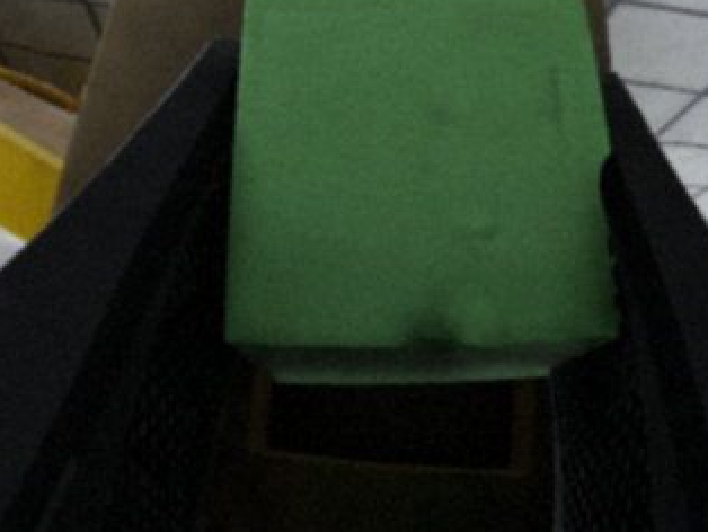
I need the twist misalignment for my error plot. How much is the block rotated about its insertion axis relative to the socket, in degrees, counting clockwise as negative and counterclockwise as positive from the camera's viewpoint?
6°

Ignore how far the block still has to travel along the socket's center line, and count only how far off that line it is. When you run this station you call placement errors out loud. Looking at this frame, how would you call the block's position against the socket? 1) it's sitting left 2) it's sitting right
2

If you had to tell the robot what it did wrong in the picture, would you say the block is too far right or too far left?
I'd say it's too far right.

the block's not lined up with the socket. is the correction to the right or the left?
to the left

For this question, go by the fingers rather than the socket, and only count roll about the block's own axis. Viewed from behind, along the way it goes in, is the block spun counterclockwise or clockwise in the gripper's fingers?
counterclockwise

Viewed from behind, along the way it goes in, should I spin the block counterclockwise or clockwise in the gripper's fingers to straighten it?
clockwise

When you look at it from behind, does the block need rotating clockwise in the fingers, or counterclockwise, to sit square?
clockwise

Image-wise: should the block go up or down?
Down

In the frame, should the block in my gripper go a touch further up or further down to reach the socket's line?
down
